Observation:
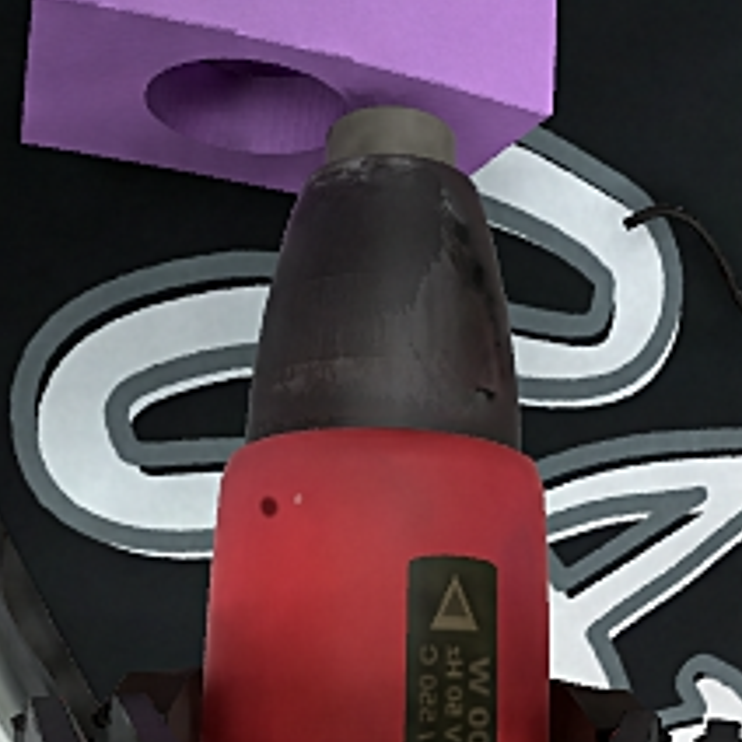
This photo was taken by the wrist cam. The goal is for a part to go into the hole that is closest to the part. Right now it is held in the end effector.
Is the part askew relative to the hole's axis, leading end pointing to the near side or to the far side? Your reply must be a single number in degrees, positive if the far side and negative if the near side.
+4.9
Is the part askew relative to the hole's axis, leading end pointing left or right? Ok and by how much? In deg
left, 3.4 degrees
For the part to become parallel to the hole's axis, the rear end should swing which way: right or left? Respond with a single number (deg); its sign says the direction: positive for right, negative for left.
-3.4
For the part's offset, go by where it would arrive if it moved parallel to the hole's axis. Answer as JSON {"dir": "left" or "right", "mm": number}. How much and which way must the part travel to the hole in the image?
{"dir": "left", "mm": 36.0}
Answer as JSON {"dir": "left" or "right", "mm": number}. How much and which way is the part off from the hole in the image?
{"dir": "right", "mm": 36.0}
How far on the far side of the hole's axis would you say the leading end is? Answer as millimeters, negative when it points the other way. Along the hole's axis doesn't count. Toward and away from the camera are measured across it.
-4.8
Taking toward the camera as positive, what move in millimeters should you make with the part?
-4.8 mm
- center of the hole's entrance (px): (248, 109)
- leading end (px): (391, 138)
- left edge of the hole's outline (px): (144, 100)
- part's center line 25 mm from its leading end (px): (388, 229)
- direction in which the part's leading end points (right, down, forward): [0.03, -0.98, 0.19]
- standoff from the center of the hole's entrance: 5.5 mm
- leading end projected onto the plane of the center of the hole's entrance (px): (393, 118)
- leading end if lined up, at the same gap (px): (245, 129)
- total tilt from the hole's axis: 6.0 degrees
